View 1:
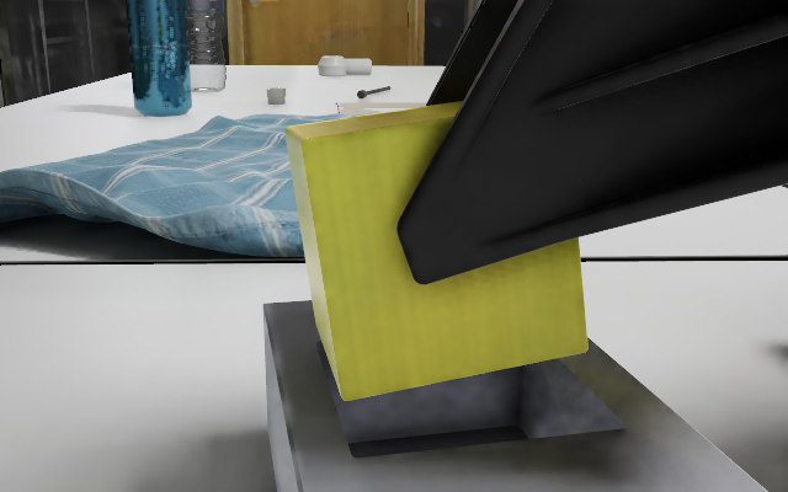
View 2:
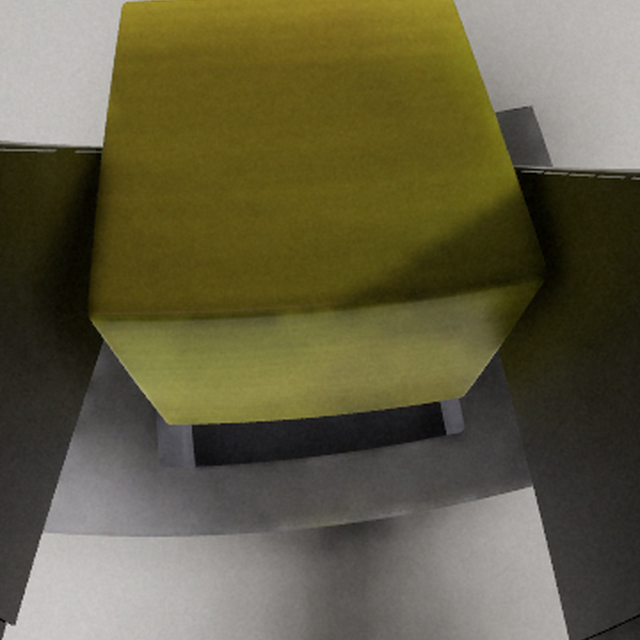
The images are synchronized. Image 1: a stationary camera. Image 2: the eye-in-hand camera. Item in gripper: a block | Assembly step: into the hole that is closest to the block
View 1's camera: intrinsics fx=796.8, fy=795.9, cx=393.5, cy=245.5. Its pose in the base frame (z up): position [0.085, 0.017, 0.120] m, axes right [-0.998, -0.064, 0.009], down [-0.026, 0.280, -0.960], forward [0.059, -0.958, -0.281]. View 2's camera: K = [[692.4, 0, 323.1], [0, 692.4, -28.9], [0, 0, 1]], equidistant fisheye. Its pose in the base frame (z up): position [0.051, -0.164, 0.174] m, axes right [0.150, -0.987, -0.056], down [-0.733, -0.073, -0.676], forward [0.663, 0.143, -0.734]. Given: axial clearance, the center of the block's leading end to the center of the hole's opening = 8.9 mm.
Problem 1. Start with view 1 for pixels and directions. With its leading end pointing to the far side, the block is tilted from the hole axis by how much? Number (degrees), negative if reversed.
-3

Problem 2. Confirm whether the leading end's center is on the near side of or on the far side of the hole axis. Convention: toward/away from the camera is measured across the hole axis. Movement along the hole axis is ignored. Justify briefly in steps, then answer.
View 1: leading end at [437, 338], hole at [453, 379]
View 2: leading end at [302, 287], hole at [292, 317]
Let g be the gap along the axis, d the offset away from view 1's camera, and s the offset to the right in view 1
s ≈ -3.8 mm
In view 1 it looks 8.9 mm out along the axis: 0.9 g + 0.43 d + 0.01 s = 8.9
In view 2 it looks 3.7 mm across the axis (right is positive): 0.86 d - 0.52 s = 3.7
Solving: g = 9.0 mm, d = 2.0 mm
Final answer: Far side

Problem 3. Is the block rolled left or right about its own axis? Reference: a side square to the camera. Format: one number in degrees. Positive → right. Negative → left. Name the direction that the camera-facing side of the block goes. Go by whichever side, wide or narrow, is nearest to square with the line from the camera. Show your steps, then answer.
Across its leading end, its midline runs from [327, 360] to [543, 318]
Square to the camera, that would run from [327, 352] to [549, 325]
So it's rolled about 12° right
Final answer: 12

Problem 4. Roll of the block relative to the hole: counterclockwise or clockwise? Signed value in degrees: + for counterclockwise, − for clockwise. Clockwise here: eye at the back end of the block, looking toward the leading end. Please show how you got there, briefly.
Across its leading end, its midline runs from [327, 360] to [543, 318]
Matched to the hole, that would run from [327, 361] to [542, 317]
So it's rolled about 1° clockwise
Final answer: -1
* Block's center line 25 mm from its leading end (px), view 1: [424, 230]
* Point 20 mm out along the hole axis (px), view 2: [281, 288]
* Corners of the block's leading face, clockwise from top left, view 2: [167, 183], [412, 165], [465, 397], [166, 425]
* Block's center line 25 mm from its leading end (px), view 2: [302, 221]
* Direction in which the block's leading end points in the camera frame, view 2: [-0.02, 0.77, 0.64]
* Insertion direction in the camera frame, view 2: [0.06, 0.68, 0.73]
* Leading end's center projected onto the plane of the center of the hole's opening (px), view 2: [306, 300]
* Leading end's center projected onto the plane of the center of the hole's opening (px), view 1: [436, 375]

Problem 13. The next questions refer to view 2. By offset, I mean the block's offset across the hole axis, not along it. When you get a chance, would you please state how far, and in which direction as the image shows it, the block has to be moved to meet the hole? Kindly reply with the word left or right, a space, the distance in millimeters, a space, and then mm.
left 3.6 mm

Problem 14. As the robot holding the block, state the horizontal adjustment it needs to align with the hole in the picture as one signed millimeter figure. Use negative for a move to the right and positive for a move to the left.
+3.6 mm
